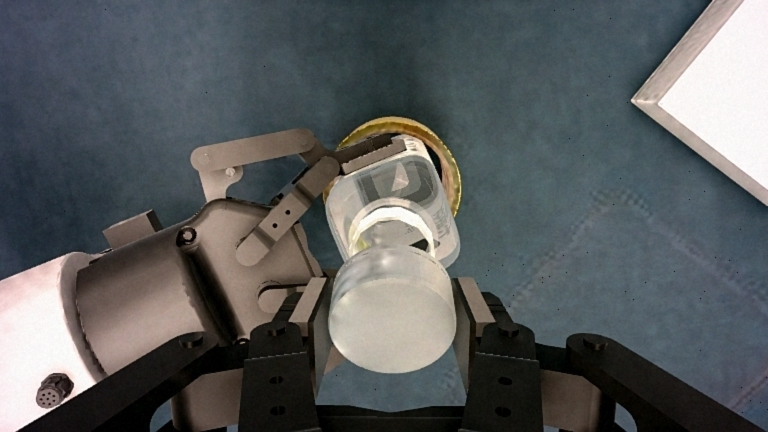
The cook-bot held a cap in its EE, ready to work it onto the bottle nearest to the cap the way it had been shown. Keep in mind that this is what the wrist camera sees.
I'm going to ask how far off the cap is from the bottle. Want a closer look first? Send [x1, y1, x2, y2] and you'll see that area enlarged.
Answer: [290, 170, 500, 380]
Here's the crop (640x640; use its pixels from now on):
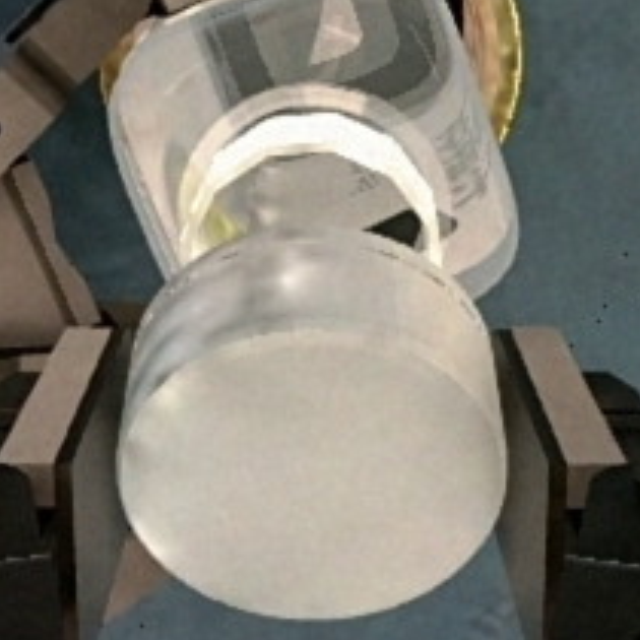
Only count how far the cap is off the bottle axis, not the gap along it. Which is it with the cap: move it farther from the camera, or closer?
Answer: Move it closer to the camera, 2.7 mm.
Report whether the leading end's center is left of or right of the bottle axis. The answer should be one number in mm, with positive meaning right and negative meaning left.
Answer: 0.5
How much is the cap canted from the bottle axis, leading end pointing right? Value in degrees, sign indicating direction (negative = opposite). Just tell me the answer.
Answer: 0
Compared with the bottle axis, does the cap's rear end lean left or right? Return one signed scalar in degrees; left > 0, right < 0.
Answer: 0
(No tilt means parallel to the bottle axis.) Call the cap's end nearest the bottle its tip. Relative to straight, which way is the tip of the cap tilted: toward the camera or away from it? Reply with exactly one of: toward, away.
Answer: toward
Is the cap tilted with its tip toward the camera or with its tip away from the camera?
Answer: It's tilted 14° with its tip toward the camera.
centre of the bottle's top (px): (310, 267)
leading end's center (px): (312, 375)
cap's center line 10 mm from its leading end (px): (311, 434)
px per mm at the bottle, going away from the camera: 7.2
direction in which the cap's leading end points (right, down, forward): [0.02, -0.48, 0.87]
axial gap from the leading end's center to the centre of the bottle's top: 27.4 mm
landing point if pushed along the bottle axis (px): (314, 286)
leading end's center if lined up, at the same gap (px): (308, 353)
